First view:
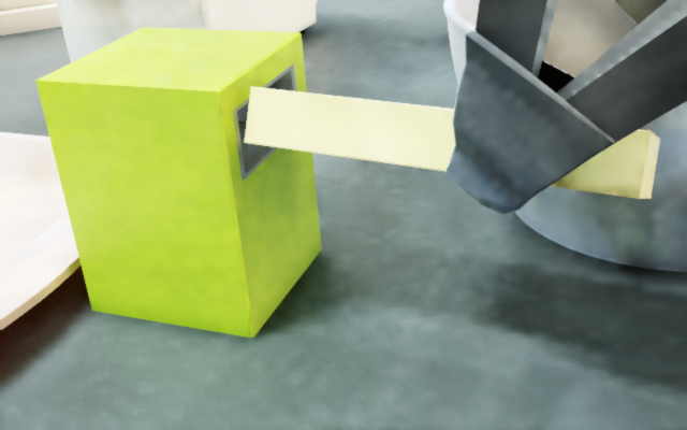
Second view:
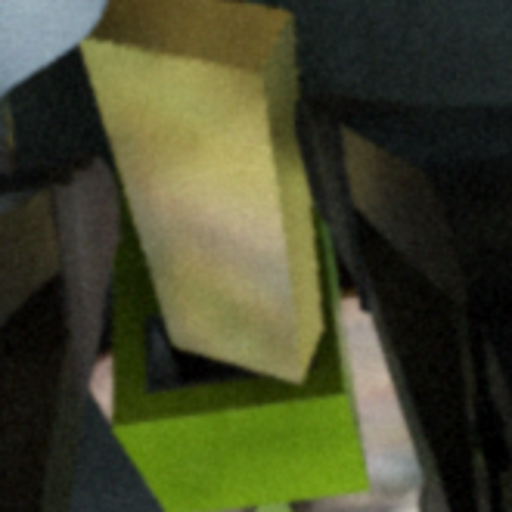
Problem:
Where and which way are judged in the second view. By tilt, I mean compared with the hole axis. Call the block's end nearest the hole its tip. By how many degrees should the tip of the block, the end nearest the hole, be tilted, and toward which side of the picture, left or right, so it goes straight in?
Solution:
5° to the right
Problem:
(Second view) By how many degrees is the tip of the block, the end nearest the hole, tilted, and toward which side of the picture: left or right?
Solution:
5° to the left
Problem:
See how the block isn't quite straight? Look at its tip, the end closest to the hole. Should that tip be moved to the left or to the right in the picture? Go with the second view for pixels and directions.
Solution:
Right
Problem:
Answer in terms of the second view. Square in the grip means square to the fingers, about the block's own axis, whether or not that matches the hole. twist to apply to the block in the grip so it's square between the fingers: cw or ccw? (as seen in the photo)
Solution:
ccw
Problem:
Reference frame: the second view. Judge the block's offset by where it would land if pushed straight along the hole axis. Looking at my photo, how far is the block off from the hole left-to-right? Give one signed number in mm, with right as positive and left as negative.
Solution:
+3.5 mm
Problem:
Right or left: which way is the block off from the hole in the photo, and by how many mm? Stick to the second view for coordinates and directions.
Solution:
Right, 3.5 mm
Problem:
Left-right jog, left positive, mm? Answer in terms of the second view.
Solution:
3.5 mm
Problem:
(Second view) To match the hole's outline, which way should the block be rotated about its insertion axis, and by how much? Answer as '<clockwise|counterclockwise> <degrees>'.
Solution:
counterclockwise 25
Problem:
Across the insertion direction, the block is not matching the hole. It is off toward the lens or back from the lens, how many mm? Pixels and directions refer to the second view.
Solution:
Toward the lens, 3.0 mm.
